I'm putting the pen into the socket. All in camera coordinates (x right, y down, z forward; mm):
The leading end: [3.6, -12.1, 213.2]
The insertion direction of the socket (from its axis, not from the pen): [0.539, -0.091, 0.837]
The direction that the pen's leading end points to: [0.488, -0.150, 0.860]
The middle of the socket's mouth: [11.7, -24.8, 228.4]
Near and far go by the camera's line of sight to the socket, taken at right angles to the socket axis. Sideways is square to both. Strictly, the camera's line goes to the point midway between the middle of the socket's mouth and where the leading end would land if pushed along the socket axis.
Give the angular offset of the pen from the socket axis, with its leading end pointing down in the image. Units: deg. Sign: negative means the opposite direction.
-3
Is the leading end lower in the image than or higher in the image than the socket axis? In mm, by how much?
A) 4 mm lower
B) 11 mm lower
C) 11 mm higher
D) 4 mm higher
B
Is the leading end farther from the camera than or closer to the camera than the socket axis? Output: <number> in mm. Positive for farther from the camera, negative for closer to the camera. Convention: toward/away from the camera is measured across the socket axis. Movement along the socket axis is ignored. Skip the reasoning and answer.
-2
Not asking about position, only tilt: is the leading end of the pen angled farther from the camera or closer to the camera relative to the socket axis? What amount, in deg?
farther, 3°
